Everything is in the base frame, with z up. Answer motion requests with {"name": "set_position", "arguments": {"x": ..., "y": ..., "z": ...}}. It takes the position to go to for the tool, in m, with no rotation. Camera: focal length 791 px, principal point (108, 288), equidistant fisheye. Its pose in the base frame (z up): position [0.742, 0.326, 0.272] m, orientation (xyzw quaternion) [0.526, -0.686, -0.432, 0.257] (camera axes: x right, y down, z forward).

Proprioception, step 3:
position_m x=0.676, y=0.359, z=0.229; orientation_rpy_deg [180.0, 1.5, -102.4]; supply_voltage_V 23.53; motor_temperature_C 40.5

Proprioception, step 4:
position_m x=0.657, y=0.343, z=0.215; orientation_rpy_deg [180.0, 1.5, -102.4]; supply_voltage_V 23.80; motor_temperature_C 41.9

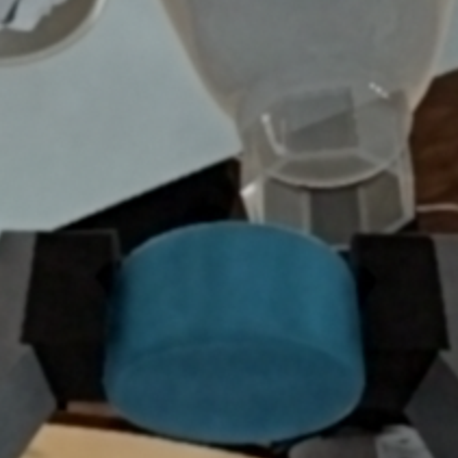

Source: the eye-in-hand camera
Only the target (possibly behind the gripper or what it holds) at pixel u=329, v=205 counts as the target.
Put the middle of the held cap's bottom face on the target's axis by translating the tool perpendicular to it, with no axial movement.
{"name": "set_position", "arguments": {"x": 0.651, "y": 0.331, "z": 0.215}}

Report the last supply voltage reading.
23.80 V

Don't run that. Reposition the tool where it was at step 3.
{"name": "set_position", "arguments": {"x": 0.676, "y": 0.359, "z": 0.229}}

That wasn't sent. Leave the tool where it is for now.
{"name": "set_position", "arguments": {"x": 0.657, "y": 0.343, "z": 0.215}}
